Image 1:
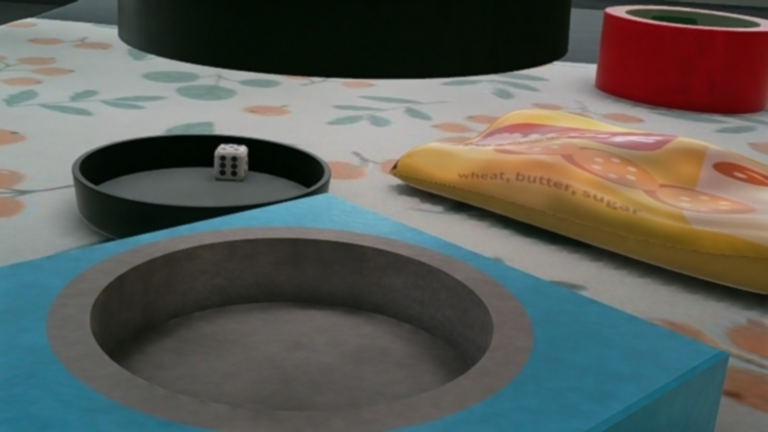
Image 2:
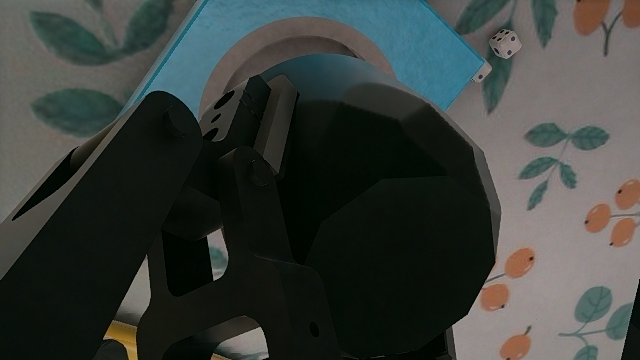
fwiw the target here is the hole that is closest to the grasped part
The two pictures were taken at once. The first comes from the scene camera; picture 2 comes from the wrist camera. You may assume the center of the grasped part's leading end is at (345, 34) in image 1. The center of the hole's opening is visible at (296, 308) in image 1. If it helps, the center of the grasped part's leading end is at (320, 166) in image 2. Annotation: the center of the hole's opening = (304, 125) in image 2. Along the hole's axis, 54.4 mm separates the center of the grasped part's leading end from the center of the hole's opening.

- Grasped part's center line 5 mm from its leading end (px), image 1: (346, 4)
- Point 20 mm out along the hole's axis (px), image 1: (299, 211)
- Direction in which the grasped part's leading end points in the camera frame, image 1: [-0.04, 0.94, 0.33]
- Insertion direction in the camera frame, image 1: [-0.07, 0.94, 0.33]
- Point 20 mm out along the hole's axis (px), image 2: (316, 139)
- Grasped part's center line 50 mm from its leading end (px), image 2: (373, 236)
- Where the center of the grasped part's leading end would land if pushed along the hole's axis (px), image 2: (288, 119)
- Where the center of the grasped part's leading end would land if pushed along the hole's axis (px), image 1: (330, 318)

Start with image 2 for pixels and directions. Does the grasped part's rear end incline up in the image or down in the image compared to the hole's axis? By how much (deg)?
Up, 1°

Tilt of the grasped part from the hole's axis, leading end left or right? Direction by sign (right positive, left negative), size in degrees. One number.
-1

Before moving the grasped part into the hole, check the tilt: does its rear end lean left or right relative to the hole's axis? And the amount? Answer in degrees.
Right, 1°

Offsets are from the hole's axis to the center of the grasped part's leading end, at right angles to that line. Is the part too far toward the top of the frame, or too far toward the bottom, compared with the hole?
Too far toward the top

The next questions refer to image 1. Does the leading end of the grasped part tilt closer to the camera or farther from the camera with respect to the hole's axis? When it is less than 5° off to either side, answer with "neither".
neither

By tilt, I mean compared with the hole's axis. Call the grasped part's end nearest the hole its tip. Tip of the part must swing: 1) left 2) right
1

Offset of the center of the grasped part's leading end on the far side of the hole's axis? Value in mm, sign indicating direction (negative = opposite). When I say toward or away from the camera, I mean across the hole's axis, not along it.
-4.1

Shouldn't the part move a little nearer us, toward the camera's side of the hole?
No
